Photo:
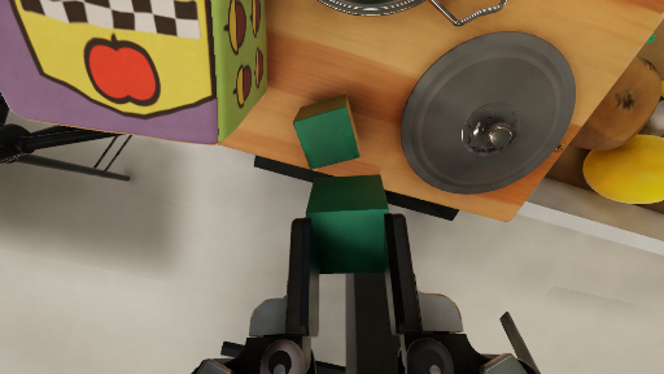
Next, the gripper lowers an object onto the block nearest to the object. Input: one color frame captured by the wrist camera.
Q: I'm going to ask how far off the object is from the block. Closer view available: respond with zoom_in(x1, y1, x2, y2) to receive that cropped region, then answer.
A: zoom_in(260, 50, 490, 280)
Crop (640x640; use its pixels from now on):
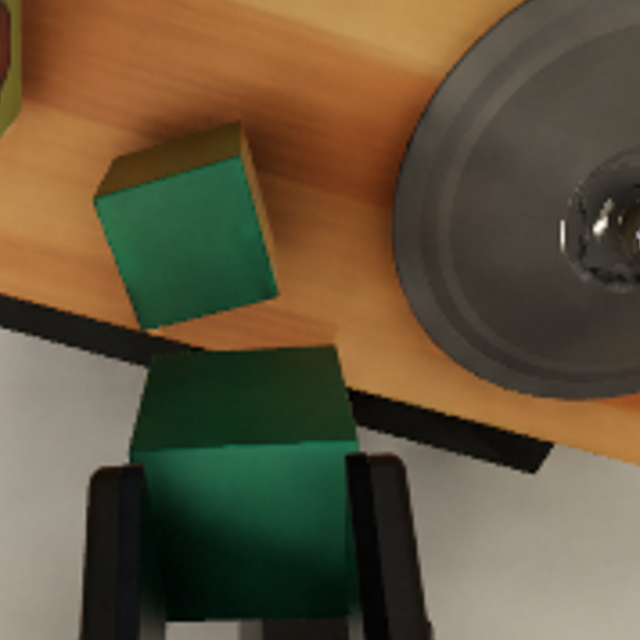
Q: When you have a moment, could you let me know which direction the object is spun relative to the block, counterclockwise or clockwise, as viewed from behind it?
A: Clockwise
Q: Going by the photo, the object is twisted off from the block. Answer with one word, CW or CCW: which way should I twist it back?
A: CCW
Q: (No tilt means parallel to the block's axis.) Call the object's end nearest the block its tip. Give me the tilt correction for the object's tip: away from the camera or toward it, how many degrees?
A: Toward the camera, 4°
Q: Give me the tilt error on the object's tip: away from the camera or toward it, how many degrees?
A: Away from the camera, 4°
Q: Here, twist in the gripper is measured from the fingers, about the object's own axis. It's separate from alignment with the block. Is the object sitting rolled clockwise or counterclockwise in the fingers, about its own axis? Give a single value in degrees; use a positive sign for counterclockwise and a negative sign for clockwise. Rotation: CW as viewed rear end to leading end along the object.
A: 0
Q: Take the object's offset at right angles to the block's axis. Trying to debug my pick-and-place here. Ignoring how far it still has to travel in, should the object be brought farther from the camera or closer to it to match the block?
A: Closer
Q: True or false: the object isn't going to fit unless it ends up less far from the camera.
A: True
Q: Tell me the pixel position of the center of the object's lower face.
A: [249, 428]
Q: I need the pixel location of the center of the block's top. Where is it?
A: [187, 249]
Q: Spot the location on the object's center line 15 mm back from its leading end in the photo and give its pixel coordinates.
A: [248, 478]
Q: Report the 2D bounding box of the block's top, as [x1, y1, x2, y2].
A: [90, 154, 280, 334]
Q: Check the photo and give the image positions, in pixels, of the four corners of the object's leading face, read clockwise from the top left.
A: [151, 353], [337, 343], [339, 497], [170, 503]
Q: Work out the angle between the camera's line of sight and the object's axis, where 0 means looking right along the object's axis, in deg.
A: 30
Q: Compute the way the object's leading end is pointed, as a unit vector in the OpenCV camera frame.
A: [0.05, -0.45, 0.89]
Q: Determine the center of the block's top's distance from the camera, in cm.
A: 15.8 cm
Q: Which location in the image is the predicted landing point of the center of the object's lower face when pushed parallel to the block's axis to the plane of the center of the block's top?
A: [248, 332]
